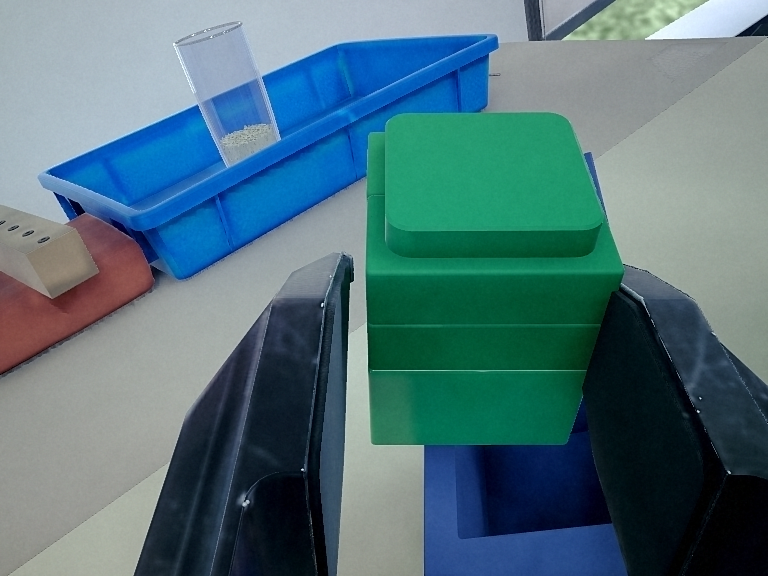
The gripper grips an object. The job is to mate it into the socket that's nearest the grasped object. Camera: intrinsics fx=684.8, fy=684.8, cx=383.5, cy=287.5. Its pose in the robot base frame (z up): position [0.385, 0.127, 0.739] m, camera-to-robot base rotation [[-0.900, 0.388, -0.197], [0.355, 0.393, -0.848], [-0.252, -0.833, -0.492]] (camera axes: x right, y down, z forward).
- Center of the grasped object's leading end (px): (461, 367)
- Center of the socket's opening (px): (531, 452)
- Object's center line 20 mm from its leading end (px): (471, 287)
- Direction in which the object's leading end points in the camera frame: [0.00, 0.71, 0.71]
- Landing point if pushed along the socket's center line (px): (509, 453)
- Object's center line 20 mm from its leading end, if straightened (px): (423, 300)
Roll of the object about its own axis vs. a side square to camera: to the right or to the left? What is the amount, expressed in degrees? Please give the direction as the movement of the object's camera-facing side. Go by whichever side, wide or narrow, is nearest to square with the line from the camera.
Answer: 9.9° right
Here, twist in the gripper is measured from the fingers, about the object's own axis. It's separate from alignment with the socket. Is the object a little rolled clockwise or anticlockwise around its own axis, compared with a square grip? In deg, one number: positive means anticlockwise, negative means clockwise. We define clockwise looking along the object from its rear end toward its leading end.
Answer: 0.6
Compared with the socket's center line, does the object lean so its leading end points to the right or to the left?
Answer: Left
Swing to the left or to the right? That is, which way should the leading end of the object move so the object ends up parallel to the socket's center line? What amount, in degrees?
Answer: 22.0° right
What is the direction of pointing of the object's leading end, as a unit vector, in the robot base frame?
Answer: [0.13, -0.32, -0.94]
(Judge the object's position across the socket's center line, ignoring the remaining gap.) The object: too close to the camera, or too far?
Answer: Too far
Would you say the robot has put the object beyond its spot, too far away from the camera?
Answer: Yes
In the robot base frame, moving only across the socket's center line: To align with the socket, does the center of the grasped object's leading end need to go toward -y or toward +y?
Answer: +y
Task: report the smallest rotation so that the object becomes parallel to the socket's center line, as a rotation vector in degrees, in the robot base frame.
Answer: [5, 21, -6]
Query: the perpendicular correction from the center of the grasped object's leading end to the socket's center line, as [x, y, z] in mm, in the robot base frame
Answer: [-3.6, 2.7, 0.3]
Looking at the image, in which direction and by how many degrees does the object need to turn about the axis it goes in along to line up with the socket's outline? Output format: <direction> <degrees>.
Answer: clockwise 3.1
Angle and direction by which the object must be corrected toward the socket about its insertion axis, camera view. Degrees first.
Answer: 3.1° clockwise
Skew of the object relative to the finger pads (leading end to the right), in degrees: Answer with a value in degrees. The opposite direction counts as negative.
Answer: -0.2
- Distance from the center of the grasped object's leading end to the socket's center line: 4.5 mm
